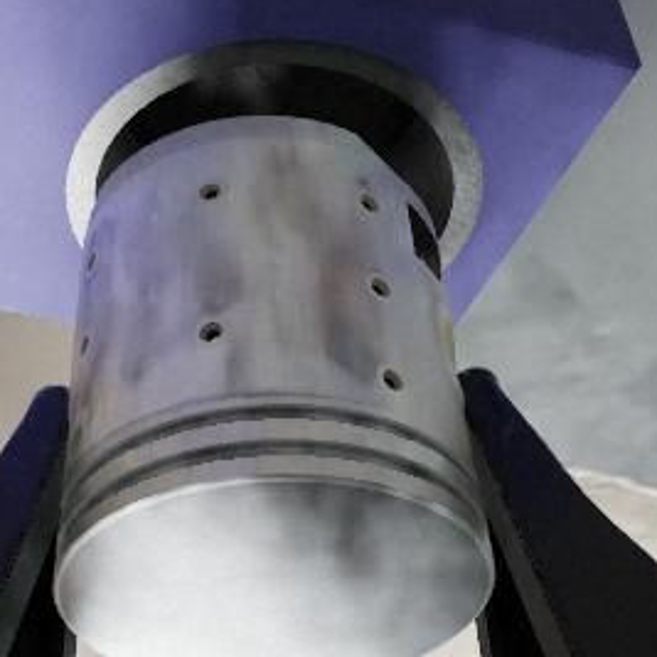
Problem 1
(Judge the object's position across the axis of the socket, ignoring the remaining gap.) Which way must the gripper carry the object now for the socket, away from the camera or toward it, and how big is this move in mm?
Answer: Toward the camera, 6 mm.

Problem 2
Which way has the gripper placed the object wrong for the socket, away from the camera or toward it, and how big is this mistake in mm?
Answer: Away from the camera, 6 mm.

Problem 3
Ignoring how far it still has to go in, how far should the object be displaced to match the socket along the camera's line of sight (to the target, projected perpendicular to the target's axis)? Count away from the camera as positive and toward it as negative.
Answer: -6 mm

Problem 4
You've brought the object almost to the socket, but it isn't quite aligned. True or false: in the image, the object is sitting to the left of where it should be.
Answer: True

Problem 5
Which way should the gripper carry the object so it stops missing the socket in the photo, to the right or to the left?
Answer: It should carry it to the right.
